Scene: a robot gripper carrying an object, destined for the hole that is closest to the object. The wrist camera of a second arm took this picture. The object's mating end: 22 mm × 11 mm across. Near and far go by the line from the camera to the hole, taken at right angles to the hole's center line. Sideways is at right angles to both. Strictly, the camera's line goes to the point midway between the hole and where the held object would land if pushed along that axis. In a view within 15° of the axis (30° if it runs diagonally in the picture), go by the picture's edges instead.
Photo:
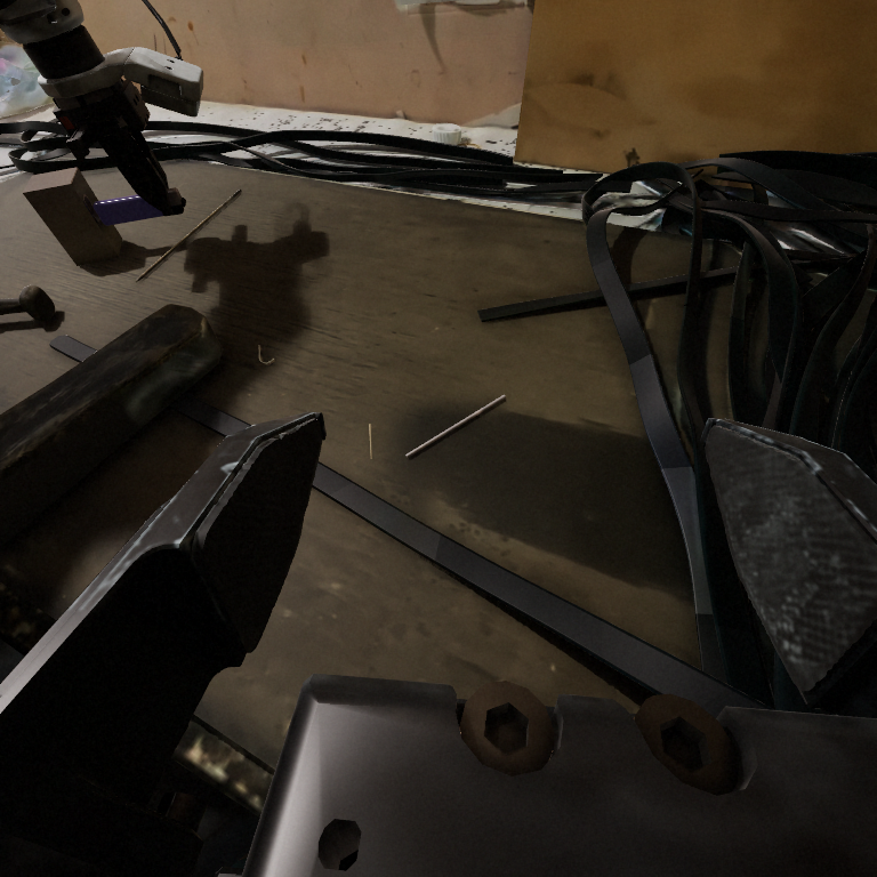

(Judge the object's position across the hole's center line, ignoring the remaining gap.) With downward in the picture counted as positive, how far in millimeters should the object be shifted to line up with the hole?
-5 mm
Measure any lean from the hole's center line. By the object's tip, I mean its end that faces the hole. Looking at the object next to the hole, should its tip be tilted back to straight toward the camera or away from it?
Its tip should be tilted back toward the camera.
